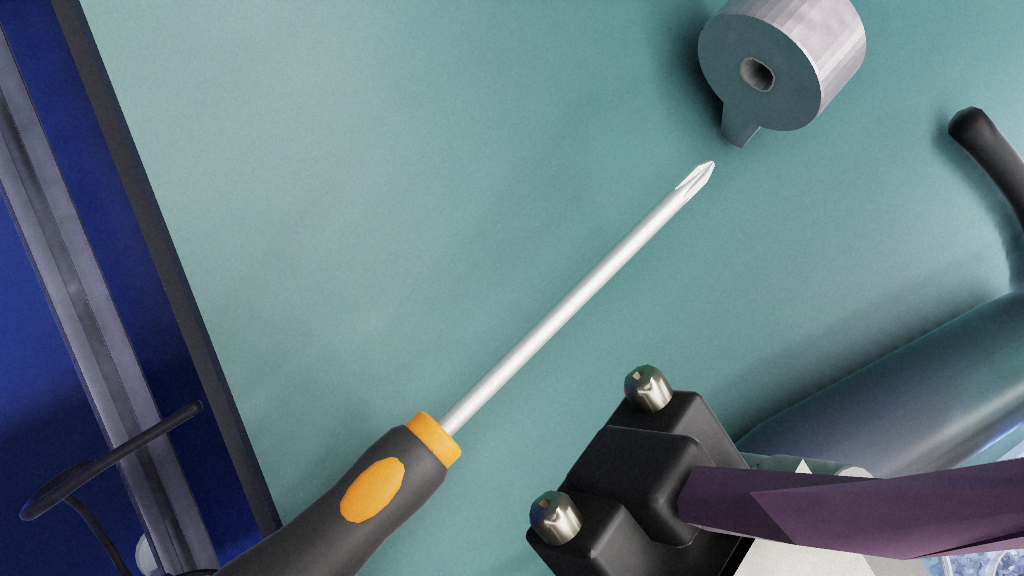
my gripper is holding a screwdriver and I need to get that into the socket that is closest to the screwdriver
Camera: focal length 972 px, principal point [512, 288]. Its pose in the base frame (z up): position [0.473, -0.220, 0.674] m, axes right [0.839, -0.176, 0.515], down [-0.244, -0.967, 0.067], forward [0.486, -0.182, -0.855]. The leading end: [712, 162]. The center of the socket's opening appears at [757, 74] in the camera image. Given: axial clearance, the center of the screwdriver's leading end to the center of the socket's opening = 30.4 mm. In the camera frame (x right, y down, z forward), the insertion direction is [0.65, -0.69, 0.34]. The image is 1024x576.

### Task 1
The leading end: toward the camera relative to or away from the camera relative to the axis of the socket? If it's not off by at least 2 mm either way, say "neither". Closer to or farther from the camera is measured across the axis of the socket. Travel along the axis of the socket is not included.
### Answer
Toward
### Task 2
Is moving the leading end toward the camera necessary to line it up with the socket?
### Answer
No
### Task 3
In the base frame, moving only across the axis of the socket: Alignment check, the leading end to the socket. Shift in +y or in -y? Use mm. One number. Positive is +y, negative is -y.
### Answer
1
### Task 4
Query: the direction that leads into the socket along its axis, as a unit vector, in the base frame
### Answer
[0.87, 0.49, 0.00]
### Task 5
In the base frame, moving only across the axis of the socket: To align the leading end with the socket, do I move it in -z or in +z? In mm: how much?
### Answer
-z, 10 mm
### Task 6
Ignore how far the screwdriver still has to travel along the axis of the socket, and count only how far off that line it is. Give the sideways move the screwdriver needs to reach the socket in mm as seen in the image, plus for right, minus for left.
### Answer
-6 mm
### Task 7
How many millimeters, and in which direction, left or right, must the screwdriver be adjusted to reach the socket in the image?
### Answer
6 mm, left
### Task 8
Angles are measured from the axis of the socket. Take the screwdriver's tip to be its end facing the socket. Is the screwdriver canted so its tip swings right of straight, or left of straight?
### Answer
Right
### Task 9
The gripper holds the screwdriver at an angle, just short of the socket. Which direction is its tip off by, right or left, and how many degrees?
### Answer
Right, 3 degrees
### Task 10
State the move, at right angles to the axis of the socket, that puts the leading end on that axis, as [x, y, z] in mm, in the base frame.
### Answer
[-0.6, 1.1, -9.6]
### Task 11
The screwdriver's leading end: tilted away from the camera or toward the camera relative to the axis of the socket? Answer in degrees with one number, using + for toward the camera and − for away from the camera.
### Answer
6
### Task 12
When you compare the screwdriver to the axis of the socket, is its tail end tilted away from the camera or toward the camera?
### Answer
Away
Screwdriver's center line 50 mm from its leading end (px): [548, 325]
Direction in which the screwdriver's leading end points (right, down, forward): [0.70, -0.68, 0.23]
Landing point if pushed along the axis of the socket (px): [791, 74]
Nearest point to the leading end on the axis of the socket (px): [679, 160]
